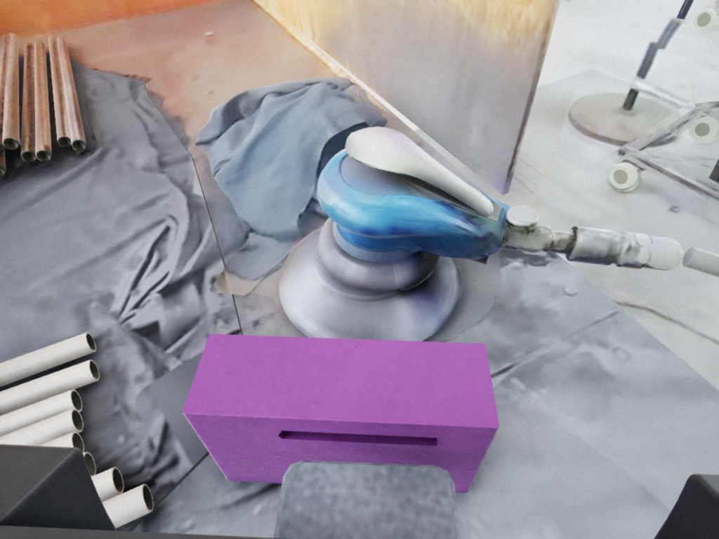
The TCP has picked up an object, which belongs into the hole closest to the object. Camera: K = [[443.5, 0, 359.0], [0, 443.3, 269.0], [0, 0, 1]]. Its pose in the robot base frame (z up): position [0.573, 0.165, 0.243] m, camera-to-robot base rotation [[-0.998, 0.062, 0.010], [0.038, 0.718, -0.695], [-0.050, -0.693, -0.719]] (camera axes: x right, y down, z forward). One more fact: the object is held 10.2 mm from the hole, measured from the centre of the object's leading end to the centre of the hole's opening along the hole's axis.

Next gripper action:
Move the object 4.1 mm left and 3.7 mm away from the camera. Then slide it straight in.
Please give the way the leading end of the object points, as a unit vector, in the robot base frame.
[-0.08, -1.00, -0.03]
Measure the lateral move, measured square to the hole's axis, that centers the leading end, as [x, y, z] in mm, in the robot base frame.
[4.3, -0.4, -3.4]
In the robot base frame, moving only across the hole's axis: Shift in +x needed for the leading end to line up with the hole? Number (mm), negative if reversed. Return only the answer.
4.3
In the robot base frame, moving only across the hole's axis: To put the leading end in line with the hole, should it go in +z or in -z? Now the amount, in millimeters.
-z, 3.4 mm
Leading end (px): (368, 462)
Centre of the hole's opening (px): (358, 438)
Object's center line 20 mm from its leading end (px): (366, 524)
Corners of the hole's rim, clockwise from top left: (276, 430), (441, 438), (439, 446), (279, 438)
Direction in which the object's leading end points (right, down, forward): [0.04, -0.70, 0.71]
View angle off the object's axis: 68.2°
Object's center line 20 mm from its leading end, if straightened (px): (366, 524)
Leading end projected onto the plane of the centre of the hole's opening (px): (369, 434)
